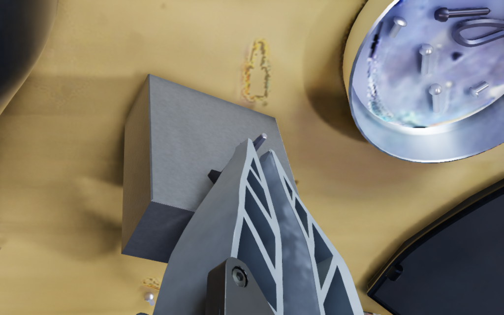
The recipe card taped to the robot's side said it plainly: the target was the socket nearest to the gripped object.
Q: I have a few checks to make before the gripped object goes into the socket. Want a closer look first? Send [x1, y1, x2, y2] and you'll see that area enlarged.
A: [160, 110, 280, 230]
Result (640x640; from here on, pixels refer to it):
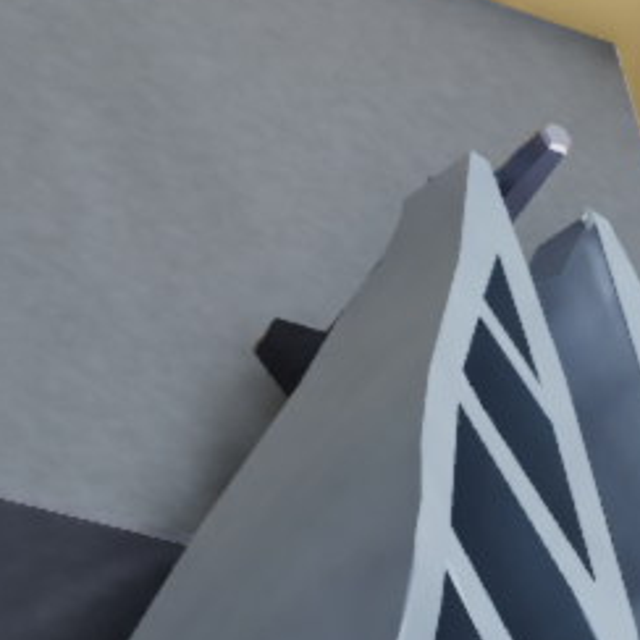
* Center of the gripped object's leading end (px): (349, 386)
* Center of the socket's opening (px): (311, 365)
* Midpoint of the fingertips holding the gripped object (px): (428, 249)
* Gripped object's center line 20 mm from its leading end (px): (509, 182)
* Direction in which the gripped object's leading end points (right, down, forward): [-0.47, 0.60, 0.65]
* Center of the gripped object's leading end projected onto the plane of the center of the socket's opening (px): (332, 413)
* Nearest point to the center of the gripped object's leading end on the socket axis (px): (328, 338)
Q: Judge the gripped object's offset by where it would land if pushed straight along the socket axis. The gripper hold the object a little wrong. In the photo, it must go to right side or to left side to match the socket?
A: Left side
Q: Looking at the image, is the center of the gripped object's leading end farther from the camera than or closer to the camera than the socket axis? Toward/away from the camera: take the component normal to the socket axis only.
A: Closer
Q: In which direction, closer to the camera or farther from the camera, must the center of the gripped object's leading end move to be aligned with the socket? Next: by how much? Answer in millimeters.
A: Farther, 3.0 mm
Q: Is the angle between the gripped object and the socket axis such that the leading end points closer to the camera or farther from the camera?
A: Farther
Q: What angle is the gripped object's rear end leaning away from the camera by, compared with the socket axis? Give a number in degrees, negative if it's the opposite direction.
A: -9
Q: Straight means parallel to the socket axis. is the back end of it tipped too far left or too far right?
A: right
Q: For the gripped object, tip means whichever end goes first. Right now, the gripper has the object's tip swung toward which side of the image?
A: Left
